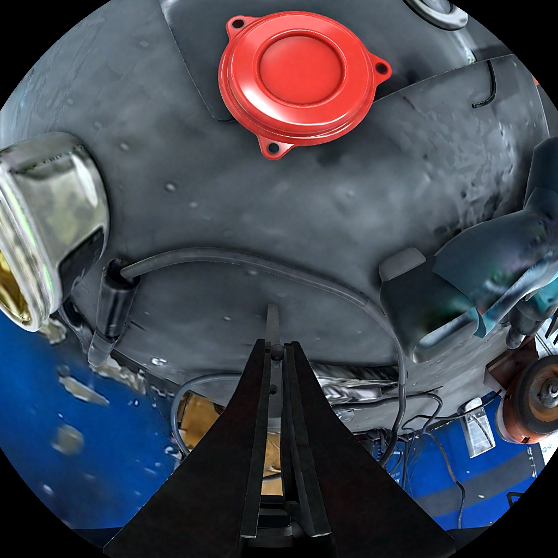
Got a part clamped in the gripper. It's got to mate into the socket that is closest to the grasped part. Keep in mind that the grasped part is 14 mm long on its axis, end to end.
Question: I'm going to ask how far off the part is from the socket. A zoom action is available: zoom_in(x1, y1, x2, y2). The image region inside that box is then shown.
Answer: zoom_in(230, 320, 330, 420)
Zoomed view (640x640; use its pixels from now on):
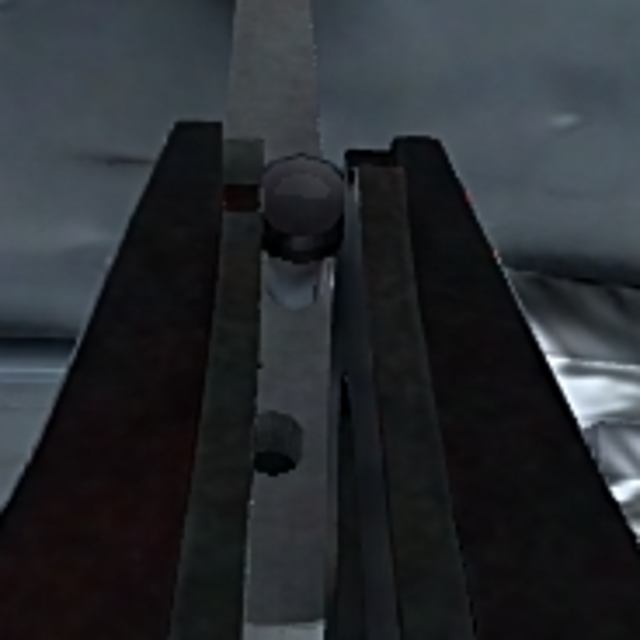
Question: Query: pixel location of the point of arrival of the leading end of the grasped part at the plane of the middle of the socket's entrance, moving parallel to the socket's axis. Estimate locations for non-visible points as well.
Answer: (280,441)
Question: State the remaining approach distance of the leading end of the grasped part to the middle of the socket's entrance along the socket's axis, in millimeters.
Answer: 26.0 mm
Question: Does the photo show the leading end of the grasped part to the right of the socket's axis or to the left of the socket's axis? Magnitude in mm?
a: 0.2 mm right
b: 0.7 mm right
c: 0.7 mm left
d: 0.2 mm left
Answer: b
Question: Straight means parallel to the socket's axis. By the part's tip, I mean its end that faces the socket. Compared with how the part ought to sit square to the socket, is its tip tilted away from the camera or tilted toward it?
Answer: Away from the camera
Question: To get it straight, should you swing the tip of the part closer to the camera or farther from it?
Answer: closer
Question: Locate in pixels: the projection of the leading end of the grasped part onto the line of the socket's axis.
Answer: (283,287)
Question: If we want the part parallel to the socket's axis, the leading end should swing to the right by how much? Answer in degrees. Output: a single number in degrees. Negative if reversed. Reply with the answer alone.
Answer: -0.3
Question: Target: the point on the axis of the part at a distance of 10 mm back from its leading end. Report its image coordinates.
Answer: (299,215)
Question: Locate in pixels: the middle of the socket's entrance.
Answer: (271,442)
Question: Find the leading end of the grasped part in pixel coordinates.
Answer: (294,286)
